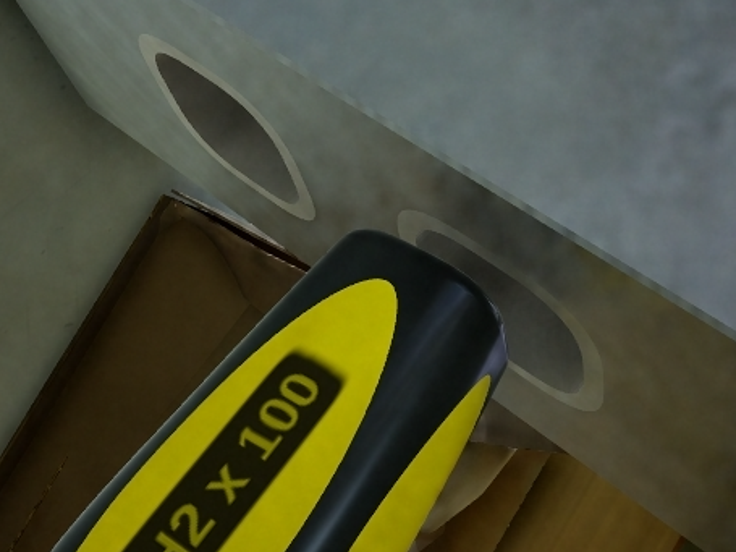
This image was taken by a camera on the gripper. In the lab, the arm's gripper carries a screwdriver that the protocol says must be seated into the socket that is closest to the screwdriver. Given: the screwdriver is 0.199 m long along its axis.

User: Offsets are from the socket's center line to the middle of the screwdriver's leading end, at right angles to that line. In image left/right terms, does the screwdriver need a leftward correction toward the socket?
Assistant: No
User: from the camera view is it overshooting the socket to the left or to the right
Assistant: to the left
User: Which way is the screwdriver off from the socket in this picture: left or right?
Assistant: left
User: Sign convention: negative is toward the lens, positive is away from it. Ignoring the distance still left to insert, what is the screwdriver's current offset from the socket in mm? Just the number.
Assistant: -14
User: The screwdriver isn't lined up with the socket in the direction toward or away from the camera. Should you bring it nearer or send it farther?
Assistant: Farther
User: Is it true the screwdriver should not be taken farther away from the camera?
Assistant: No
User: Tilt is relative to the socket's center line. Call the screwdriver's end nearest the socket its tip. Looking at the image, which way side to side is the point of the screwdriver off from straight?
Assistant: Left
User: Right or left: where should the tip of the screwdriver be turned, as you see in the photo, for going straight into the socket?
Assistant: right
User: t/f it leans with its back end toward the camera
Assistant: true
